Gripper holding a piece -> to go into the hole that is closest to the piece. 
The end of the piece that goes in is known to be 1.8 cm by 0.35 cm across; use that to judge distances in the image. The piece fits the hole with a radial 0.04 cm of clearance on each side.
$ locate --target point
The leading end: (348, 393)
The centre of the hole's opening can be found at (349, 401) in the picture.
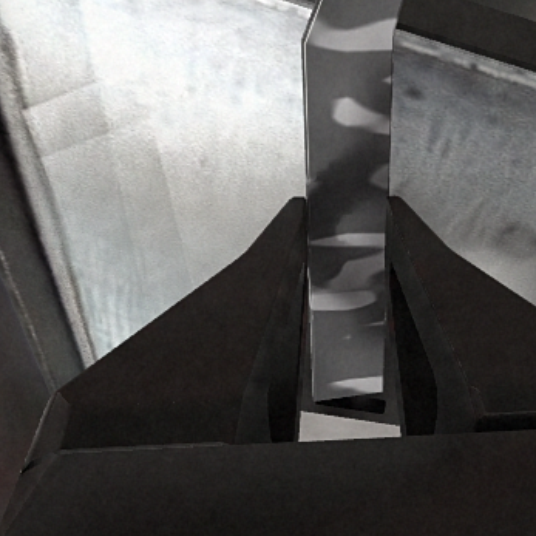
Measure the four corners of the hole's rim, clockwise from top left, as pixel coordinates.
(315, 389), (386, 400), (384, 414), (311, 403)

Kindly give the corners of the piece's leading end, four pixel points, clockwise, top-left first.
(312, 392), (381, 383), (383, 393), (313, 402)

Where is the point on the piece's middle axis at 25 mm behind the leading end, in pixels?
(348, 317)

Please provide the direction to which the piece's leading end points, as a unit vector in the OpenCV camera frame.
[-0.05, 0.85, 0.53]

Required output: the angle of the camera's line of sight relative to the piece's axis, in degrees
44

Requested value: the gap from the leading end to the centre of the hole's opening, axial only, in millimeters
1.5

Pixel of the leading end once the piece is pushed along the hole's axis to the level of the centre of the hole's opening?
(348, 396)

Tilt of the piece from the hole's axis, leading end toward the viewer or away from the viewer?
Toward

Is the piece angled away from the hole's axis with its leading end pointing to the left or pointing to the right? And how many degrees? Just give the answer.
1° right

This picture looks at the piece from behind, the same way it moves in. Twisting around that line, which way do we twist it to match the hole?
Clockwise.

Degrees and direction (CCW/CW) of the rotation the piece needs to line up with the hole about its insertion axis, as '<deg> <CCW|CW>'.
19 CW

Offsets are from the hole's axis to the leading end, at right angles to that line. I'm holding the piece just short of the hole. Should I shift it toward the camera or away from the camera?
I should shift it toward the camera.

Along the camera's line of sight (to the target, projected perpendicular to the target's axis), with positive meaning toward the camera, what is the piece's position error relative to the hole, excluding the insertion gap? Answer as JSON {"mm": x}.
{"mm": -1.7}

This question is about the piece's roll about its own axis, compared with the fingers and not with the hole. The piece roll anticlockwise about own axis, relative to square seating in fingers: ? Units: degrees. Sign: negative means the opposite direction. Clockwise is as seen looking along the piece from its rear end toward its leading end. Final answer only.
7

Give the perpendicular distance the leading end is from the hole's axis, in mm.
1.7
